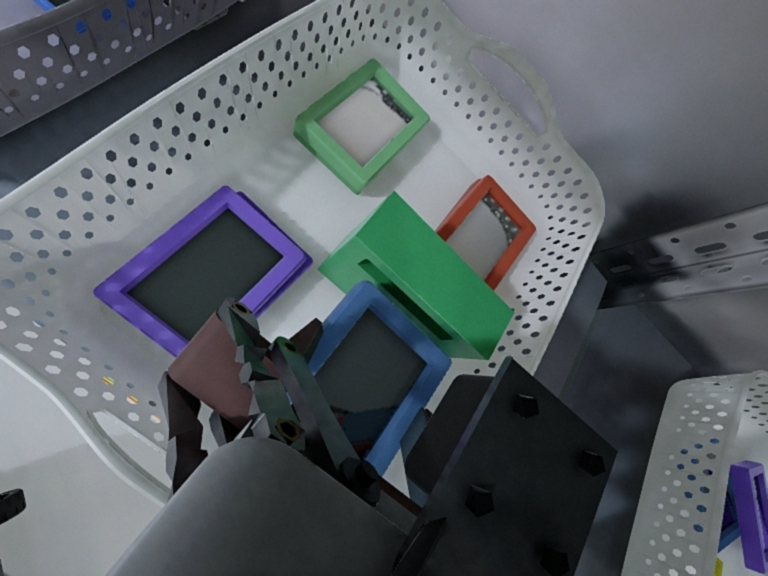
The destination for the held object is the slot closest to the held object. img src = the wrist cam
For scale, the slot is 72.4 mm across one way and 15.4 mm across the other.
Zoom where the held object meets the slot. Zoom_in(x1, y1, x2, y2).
zoom_in(270, 170, 570, 470)
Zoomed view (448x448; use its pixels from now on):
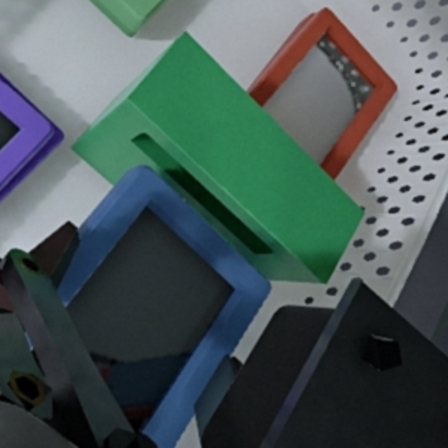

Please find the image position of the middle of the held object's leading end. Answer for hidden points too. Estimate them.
(205, 226)

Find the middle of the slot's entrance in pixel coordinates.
(203, 197)

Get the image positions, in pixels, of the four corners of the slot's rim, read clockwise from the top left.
(130, 140), (144, 131), (276, 253), (255, 254)

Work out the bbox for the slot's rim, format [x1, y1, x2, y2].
[130, 131, 276, 254]

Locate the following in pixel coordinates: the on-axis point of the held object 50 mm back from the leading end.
(124, 338)

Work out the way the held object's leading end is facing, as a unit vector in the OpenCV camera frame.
[0.58, -0.73, 0.37]

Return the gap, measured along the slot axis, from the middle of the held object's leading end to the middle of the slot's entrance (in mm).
11 mm

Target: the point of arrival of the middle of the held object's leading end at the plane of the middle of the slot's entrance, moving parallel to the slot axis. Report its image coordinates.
(221, 203)

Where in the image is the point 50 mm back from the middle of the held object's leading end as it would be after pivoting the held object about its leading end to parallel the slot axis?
(127, 340)

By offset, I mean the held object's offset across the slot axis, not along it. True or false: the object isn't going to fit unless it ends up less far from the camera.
False

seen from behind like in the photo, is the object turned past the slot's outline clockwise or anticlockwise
clockwise

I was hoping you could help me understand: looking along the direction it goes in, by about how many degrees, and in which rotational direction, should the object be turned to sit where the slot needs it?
2° counterclockwise

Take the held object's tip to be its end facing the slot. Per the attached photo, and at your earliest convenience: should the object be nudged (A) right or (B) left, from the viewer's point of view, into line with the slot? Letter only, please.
B

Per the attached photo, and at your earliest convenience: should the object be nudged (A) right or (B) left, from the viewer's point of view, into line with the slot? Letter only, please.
B

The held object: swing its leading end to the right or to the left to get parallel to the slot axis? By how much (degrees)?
Left, 1°
